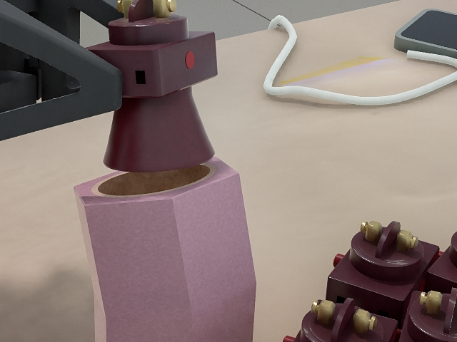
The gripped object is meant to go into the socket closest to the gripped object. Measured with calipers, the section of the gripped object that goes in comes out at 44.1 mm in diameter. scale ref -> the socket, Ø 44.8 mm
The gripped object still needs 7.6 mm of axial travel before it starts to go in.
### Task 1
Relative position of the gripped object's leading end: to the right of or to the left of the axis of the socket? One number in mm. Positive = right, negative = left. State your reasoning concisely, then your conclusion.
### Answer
Leading end at (159,158), socket at (154,179)
Gap along the axis ≈ 7.6 mm
Pushed straight in, it lands at (162,176)
Its miss has a component of 8.7 px right
Scale that way ≈ 2.54 px/mm
Offset = 8.7 / 2.54 = 3.4 mm
So: 3.4
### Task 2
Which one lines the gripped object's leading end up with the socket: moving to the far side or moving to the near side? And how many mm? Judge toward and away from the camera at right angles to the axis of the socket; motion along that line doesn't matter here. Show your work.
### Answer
Leading end at (159,158), socket at (154,179)
Gap along the axis ≈ 7.6 mm
Pushed straight in, it lands at (162,176)
Its miss has a component of 0.9 px to the far side
Scale that way ≈ 0.56 px/mm
Offset = 0.9 / 0.56 = 1.6 mm
So: Near side, 1.6 mm
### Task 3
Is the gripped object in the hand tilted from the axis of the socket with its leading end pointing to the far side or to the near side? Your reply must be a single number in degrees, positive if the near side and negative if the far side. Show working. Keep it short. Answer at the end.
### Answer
If it were straight, the gripped object would be seen about 78° from end-on
It's seen about 77° from end-on
Its rear end leans 78 - 77 = 1° to the near side, so its leading end points to the far side
So: -1
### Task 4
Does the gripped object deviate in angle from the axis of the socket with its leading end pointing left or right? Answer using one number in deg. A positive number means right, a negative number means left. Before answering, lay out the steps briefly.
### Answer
Leading end at (159,158)
50 mm back along its center line: (148,31)
If it were straight, that would be at (137,32)
The difference has a component of 11.2 px right
At about 2.62 px/mm, that's 11.2 / 2.62 = 4.3 mm
Its rear end leans asin(4.3 / 50) = 5° that way, so its leading end points left
So: -5
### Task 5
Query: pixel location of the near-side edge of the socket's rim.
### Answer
(156,192)
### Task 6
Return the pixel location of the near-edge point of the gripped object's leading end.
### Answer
(161,171)
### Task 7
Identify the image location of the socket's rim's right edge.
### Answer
(210,169)
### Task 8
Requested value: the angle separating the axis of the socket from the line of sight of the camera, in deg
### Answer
77°
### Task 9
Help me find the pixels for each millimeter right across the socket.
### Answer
2.5
